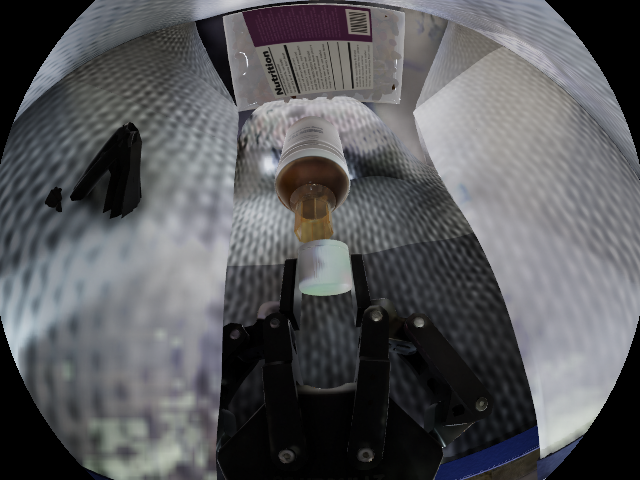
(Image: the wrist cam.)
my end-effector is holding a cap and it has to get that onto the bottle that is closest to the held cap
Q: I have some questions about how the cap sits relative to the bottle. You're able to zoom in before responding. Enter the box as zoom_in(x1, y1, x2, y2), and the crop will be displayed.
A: zoom_in(260, 190, 380, 310)
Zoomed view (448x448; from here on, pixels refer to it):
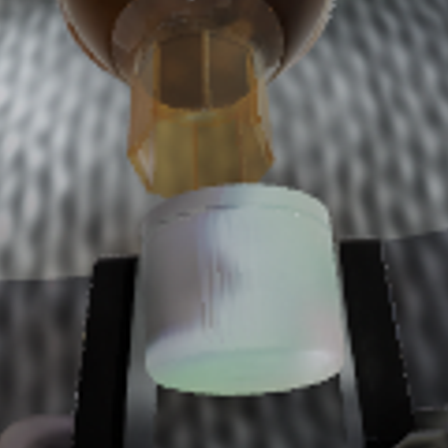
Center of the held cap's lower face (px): [235, 224]
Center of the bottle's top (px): [200, 159]
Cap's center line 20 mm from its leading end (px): [239, 346]
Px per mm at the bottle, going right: 5.7
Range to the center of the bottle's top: 14.8 cm
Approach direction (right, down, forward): [-0.03, -0.73, 0.68]
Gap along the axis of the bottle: 16.9 mm
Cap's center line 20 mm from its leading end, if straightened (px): [240, 329]
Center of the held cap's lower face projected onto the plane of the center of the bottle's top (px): [231, 150]

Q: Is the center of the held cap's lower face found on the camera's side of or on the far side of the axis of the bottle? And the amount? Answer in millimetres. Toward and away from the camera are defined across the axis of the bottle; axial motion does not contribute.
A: Camera's side, 1.8 mm

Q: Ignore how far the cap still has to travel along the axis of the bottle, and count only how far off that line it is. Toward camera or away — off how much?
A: 1.8 mm toward the camera.

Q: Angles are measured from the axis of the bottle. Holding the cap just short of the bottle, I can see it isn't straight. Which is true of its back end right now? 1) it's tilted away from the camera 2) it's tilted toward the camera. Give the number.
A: 1

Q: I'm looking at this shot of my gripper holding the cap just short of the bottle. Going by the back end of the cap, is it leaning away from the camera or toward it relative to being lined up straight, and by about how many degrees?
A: Away from the camera, 17.6°
